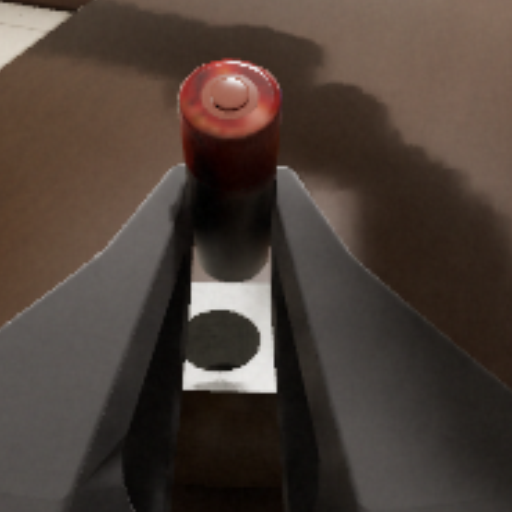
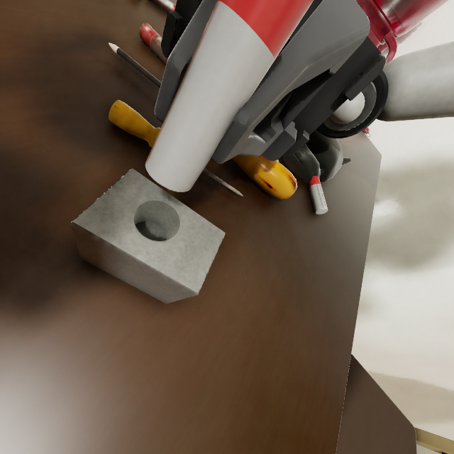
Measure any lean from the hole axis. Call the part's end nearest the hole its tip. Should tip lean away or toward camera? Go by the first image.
toward
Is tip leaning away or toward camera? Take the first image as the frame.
away
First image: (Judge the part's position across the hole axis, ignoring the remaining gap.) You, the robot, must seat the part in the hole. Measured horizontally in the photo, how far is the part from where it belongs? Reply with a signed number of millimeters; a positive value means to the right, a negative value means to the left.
+3 mm
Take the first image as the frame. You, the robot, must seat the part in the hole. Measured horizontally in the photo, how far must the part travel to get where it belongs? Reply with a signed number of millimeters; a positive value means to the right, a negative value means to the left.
-3 mm
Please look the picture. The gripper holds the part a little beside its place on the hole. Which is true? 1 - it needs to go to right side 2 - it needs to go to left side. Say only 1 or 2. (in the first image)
2
